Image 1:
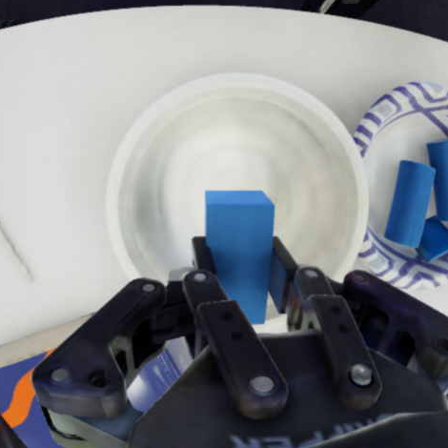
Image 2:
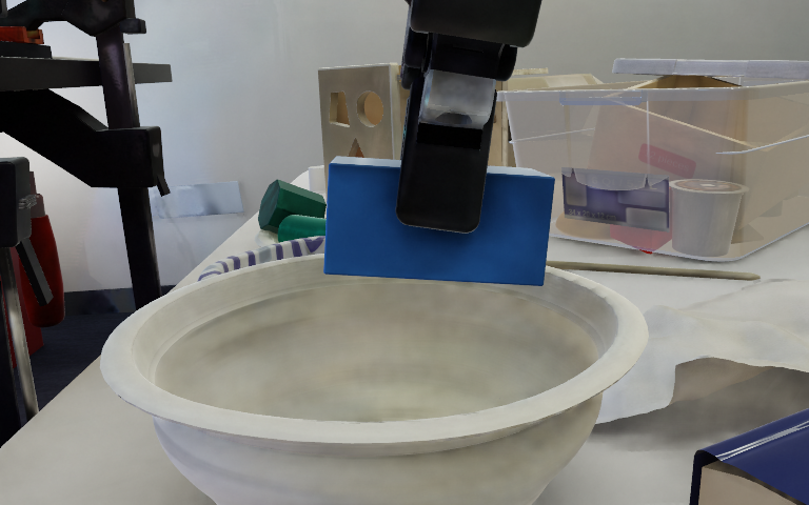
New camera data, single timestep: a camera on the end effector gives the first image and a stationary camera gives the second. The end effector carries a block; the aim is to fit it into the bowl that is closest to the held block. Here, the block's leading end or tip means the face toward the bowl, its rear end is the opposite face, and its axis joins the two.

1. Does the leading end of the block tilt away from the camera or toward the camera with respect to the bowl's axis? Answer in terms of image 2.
Toward

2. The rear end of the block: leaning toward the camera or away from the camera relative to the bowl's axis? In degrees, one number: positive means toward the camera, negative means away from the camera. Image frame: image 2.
-3

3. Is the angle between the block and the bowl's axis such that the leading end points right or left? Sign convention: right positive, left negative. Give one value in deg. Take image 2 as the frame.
-6

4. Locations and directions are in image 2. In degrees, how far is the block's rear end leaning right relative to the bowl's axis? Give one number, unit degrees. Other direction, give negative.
6

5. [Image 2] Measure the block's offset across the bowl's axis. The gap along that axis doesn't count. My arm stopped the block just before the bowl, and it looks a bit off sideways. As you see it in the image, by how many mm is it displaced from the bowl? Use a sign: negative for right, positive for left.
-16.4 mm

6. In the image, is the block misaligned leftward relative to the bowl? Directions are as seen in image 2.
No

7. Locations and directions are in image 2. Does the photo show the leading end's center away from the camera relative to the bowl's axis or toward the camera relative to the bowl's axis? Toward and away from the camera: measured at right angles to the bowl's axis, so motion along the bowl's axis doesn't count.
Toward
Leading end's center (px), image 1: (232, 245)
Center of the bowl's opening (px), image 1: (240, 211)
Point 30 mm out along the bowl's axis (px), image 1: (245, 221)
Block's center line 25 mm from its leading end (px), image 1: (237, 265)
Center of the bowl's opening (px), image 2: (377, 312)
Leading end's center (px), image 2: (430, 268)
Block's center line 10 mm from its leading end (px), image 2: (433, 235)
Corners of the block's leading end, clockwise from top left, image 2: (330, 252), (522, 263), (544, 286), (323, 274)
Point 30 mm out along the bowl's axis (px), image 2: (371, 214)
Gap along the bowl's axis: 14.1 mm
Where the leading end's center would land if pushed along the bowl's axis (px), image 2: (432, 314)
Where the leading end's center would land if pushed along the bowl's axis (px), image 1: (231, 239)
